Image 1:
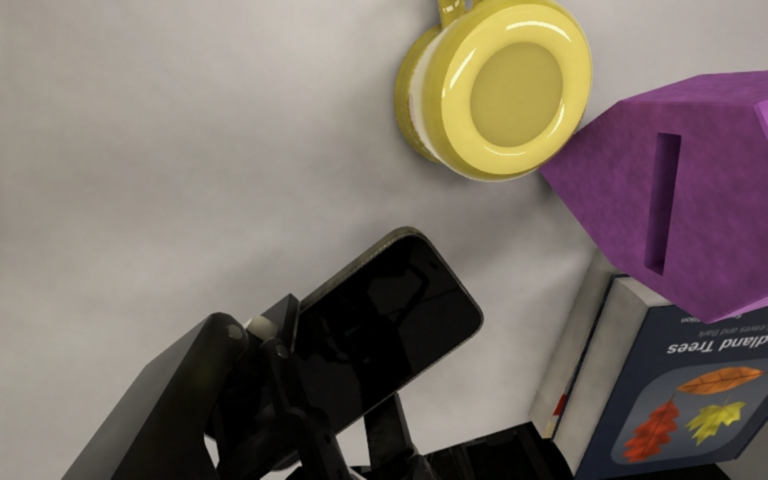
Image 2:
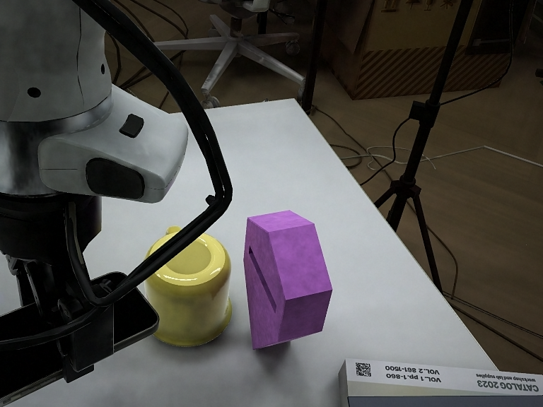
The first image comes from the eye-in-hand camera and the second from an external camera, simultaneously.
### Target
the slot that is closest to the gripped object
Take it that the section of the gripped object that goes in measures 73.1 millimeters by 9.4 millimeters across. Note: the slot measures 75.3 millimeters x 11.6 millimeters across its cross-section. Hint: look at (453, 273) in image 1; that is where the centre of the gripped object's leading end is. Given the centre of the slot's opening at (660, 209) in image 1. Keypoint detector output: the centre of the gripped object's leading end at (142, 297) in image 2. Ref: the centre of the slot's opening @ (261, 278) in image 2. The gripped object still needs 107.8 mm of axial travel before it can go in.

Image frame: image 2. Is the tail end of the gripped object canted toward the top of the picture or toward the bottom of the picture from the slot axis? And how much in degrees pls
12° down
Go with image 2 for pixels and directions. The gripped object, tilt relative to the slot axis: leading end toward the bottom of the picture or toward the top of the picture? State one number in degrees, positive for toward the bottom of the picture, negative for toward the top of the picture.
-12
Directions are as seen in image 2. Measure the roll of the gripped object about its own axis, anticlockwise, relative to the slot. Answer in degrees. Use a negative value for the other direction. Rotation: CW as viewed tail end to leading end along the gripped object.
2
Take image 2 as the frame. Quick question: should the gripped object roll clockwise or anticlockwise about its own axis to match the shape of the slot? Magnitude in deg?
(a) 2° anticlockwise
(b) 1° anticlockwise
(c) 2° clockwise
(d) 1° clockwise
c
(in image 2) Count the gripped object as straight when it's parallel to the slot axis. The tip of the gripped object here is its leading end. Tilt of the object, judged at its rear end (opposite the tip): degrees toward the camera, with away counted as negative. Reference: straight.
17°
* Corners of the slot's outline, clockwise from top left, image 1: (657, 132), (681, 135), (662, 276), (643, 265)
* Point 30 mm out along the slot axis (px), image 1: (601, 227)
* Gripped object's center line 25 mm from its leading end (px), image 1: (413, 303)
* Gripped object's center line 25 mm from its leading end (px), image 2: (115, 308)
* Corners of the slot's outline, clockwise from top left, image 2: (249, 244), (276, 305), (275, 314), (248, 253)
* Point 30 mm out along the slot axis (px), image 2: (230, 284)
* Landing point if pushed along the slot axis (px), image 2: (261, 272)
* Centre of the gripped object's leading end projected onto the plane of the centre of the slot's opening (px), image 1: (667, 206)
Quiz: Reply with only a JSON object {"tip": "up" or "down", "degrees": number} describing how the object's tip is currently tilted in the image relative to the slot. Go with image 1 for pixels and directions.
{"tip": "up", "degrees": 19}
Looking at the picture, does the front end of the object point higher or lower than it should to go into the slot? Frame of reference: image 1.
higher
